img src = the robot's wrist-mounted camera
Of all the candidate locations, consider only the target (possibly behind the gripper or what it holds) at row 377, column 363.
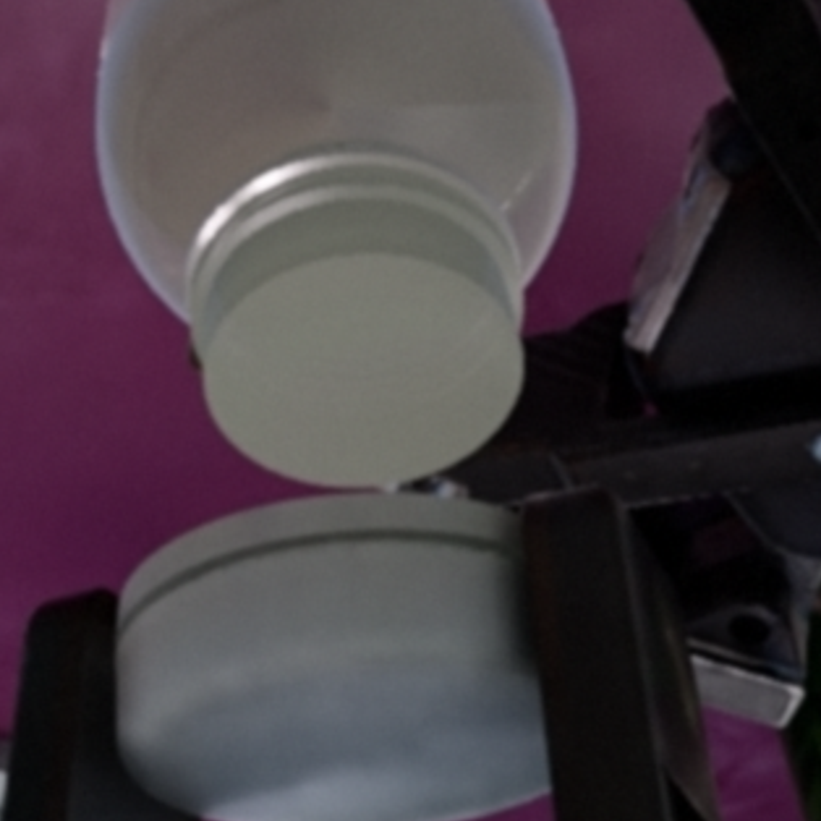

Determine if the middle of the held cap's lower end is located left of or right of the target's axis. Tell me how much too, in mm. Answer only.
3 mm left
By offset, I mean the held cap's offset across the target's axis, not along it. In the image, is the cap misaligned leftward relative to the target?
Yes
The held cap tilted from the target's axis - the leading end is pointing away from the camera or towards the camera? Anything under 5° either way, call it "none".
towards
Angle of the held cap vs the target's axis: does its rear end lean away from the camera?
yes
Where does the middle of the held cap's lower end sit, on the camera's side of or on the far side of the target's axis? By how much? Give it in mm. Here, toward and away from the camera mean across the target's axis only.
12 mm to the camera's side
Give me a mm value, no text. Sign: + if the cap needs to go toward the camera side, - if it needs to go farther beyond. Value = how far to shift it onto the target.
-12
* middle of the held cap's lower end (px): (355, 608)
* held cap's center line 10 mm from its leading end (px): (364, 730)
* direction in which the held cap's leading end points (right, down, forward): [-0.04, -0.73, 0.69]
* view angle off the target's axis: 45°
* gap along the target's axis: 39 mm
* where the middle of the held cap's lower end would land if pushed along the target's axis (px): (331, 297)
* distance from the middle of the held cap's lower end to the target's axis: 12 mm
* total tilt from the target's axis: 13°
